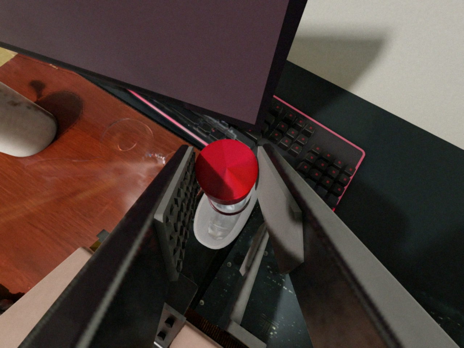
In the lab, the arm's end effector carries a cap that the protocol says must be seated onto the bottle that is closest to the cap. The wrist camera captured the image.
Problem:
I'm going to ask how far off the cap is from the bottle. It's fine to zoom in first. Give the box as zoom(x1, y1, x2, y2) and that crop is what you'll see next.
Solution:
zoom(190, 140, 310, 260)
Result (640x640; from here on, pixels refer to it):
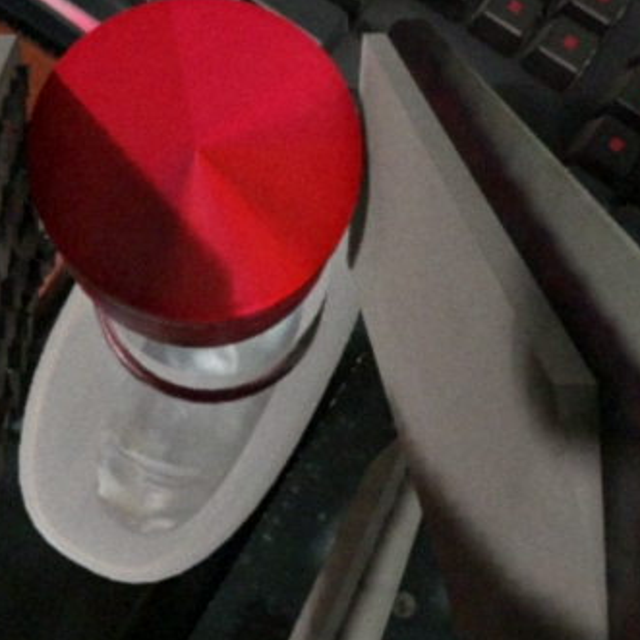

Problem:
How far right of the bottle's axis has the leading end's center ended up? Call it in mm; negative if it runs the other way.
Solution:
-1.6

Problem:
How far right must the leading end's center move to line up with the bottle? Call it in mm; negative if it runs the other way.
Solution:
1.6

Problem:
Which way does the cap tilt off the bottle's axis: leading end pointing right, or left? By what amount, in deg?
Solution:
0°

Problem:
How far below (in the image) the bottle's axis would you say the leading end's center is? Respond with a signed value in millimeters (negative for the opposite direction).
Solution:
-5.2

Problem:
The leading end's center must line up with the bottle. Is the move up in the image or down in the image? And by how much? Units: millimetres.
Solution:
5.2 mm down

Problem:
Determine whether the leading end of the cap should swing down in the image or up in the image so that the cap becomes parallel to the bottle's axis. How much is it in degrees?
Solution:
0°
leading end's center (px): (197, 201)
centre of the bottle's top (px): (212, 254)
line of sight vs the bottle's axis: 12°
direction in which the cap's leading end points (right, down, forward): [-0.03, 0.27, 0.96]
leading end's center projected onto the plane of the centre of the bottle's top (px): (197, 207)
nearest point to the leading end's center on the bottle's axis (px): (212, 249)
